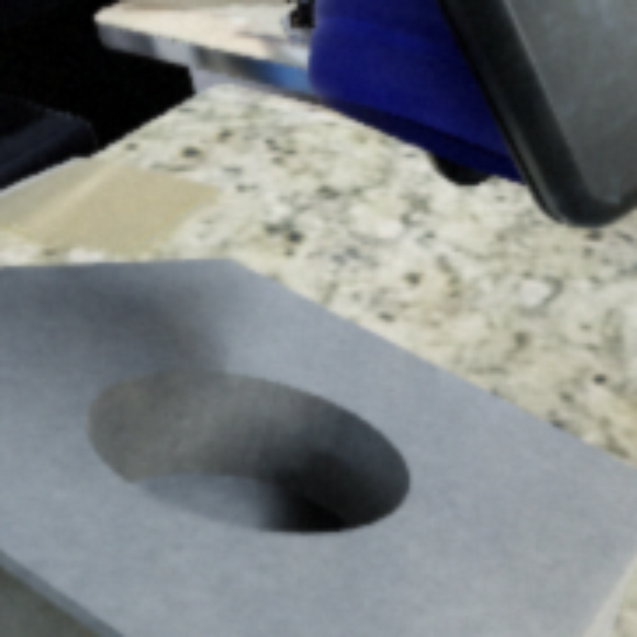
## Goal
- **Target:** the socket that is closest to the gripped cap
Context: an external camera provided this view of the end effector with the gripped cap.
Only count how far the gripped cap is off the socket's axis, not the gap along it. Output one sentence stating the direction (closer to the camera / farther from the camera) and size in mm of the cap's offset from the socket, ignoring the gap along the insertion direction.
The cap is 10.9 mm farther from the camera.

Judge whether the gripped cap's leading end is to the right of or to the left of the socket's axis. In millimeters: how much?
right, 11.0 mm

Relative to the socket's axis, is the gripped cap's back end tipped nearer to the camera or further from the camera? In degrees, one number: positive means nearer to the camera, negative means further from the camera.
-9.1

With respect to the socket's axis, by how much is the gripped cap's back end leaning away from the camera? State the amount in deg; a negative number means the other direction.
9.1

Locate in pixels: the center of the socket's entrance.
[260, 441]

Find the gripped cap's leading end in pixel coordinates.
[453, 151]

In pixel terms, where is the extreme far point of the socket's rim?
[284, 384]

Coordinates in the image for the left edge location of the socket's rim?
[95, 397]

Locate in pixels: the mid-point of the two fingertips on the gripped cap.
[580, 145]

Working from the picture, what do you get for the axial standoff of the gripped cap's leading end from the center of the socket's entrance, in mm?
31.5 mm

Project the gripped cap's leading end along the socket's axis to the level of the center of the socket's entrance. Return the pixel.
[370, 427]

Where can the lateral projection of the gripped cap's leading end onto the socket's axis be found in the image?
[333, 117]

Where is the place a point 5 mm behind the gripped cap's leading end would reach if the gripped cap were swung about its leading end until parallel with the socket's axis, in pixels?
[469, 97]

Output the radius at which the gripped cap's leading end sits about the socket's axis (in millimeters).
15.5 mm
